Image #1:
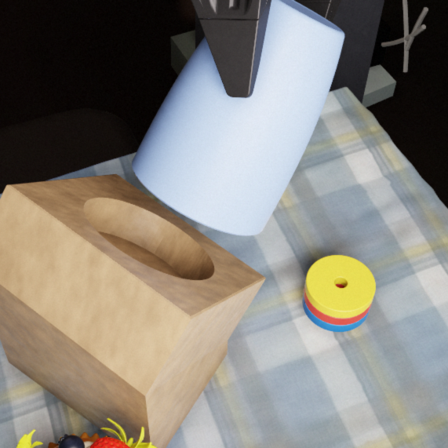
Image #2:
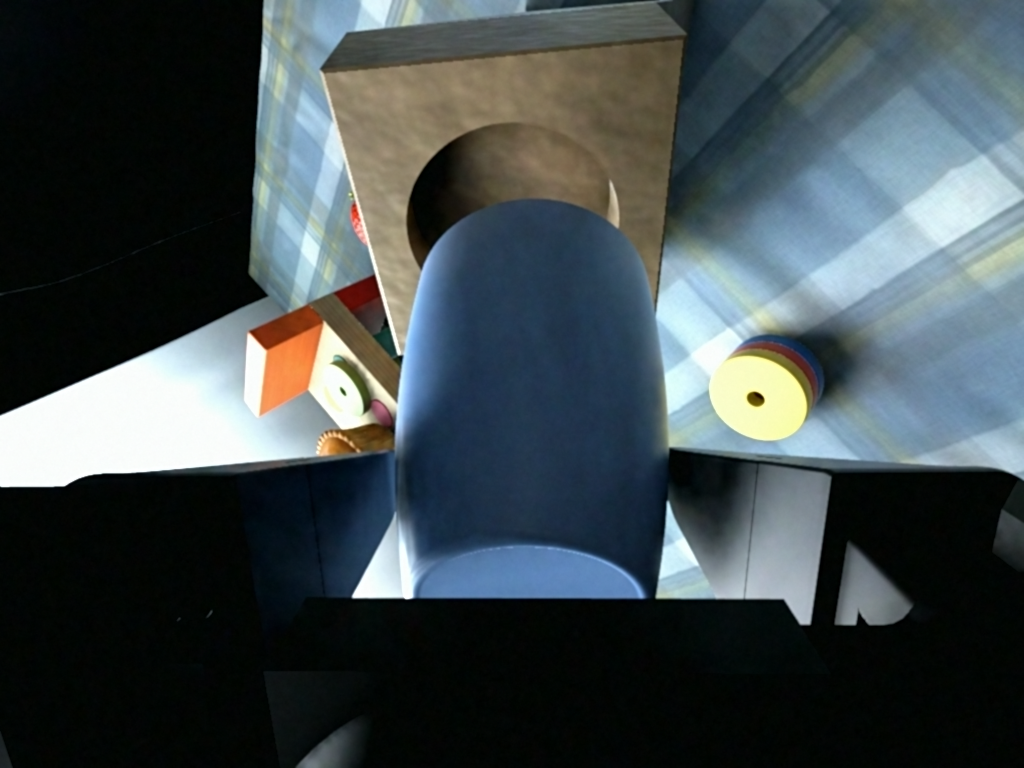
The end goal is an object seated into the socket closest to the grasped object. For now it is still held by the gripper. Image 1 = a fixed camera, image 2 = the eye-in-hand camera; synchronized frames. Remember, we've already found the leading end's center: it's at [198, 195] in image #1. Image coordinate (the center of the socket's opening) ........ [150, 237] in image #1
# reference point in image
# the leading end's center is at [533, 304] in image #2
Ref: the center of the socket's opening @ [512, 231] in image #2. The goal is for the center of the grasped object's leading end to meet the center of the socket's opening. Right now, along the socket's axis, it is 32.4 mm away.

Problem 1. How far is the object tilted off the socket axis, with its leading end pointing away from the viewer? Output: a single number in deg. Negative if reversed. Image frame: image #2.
0
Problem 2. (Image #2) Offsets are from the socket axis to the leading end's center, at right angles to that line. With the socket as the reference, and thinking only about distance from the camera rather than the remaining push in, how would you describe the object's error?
Further from the camera than the target
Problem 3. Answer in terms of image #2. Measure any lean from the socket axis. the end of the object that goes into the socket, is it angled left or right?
right
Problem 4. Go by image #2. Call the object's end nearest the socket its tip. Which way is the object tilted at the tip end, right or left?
Right
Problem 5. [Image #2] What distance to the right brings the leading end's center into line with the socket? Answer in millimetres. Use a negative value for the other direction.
-5.3
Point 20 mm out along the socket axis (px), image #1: [167, 205]
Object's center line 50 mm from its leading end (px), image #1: [243, 110]
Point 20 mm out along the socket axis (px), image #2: [514, 260]
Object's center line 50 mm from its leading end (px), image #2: [531, 411]
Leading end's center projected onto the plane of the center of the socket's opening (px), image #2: [528, 254]
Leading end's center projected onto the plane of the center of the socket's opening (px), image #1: [169, 246]
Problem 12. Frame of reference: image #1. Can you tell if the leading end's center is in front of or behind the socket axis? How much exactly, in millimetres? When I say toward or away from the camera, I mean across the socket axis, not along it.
Behind, 1.9 mm
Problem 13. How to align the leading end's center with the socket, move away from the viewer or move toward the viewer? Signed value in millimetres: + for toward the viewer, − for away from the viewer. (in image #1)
+1.9
